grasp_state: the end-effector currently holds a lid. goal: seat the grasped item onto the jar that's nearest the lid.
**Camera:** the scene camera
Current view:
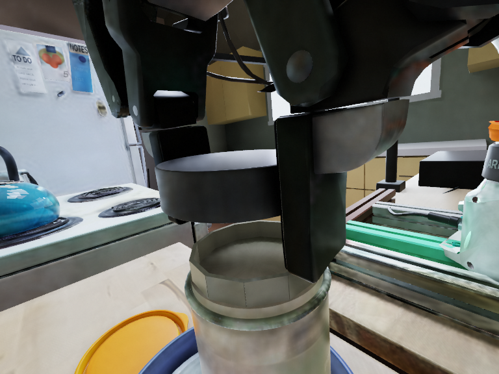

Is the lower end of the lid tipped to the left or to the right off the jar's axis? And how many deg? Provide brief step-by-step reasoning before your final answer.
Lower end at [239, 193]
10 mm back along its center line: [236, 164]
If it were straight, that would be at [236, 164]
The difference has a component of 0.7 px to the right
At about 3.04 px/mm, that's 0.7 / 3.04 = 0.2 mm
Its back end leans asin(0.2 / 10) = 1° that way, so its lower end points to the left
Final answer: 1 deg left
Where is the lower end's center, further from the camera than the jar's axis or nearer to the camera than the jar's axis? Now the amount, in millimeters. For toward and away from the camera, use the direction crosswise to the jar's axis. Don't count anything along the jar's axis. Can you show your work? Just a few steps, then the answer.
Lower end at [239, 193], jar at [253, 242]
Gap along the axis ≈ 17.4 mm
Pushed straight on, it lands at [244, 240]
Its miss has a component of 2.5 px further from the camera
Scale that way ≈ 1.25 px/mm
Offset = 2.5 / 1.25 = 2.0 mm
Final answer: 2.0 mm further
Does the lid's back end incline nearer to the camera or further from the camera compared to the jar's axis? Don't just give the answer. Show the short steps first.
If it were straight, the lid would be seen about 77° from end-on
It's seen about 74° from end-on
Its back end leans 77 - 74 = 3° nearer to the camera, so its lower end points further from the camera
Final answer: Nearer
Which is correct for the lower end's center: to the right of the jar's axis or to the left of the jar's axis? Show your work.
Lower end at [239, 193], jar at [253, 242]
Gap along the axis ≈ 17.4 mm
Pushed straight on, it lands at [244, 240]
Its miss has a component of 9.0 px to the left
Scale that way ≈ 2.85 px/mm
Offset = 9.0 / 2.85 = 3.2 mm
Final answer: Left
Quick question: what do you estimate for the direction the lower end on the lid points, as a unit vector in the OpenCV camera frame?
[0.07, 0.97, 0.24]
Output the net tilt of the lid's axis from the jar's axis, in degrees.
3
